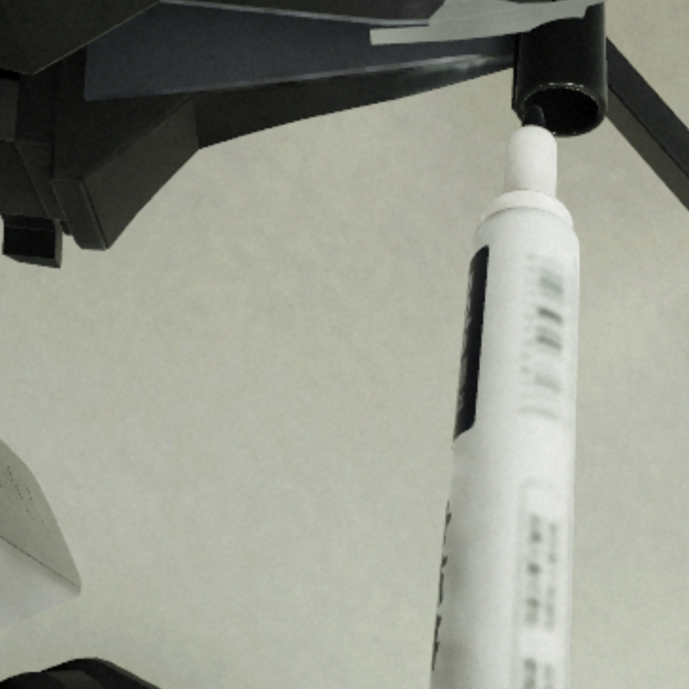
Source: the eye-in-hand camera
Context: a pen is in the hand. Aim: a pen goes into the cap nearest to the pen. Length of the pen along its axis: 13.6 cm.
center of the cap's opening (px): [560, 112]
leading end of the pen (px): [534, 107]
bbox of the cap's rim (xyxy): [522, 88, 598, 133]
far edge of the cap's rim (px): [559, 133]
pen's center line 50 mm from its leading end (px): [517, 385]
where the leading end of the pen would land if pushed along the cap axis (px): [534, 93]
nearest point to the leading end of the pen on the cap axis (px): [560, 125]
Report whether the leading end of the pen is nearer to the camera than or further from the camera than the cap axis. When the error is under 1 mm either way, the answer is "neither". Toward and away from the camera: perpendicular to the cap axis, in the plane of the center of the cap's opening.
nearer
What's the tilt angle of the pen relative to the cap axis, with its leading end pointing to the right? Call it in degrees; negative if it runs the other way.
0.8
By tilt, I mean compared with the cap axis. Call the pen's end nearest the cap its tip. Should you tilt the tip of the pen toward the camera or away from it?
toward
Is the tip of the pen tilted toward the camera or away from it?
away
